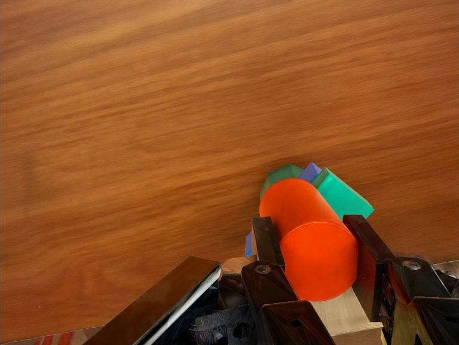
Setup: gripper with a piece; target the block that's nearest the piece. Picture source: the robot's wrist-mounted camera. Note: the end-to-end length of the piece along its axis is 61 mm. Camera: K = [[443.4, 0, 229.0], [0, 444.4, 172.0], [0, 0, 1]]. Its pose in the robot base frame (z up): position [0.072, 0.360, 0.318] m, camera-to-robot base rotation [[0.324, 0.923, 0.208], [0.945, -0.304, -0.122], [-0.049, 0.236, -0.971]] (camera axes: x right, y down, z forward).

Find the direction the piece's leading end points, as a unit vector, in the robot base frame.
[0.00, -0.06, -1.00]
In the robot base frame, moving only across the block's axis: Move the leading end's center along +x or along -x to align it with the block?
+x
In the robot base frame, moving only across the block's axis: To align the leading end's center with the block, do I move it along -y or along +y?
+y
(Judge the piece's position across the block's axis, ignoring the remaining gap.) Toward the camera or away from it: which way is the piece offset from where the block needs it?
Toward
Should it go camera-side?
No.
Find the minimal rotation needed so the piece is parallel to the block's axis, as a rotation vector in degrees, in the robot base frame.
[3, 0, 0]
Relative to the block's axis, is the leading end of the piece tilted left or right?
Left
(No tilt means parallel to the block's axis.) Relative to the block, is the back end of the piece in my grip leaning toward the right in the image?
Yes
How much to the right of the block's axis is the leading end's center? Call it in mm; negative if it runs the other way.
-4.8
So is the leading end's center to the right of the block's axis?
No
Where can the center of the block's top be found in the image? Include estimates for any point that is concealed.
(310, 238)
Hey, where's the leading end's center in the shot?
(291, 208)
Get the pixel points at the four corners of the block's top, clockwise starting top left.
(329, 173), (375, 209), (293, 298), (249, 266)
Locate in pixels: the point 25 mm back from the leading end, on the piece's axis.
(299, 226)
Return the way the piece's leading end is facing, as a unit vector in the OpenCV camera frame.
[-0.01, -0.22, 0.98]
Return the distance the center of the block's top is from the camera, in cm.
22.2 cm
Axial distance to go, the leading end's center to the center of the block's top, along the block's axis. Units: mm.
5.9 mm
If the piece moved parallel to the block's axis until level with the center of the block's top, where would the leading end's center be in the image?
(289, 204)
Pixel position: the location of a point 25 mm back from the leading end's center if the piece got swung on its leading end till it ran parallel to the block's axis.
(296, 227)
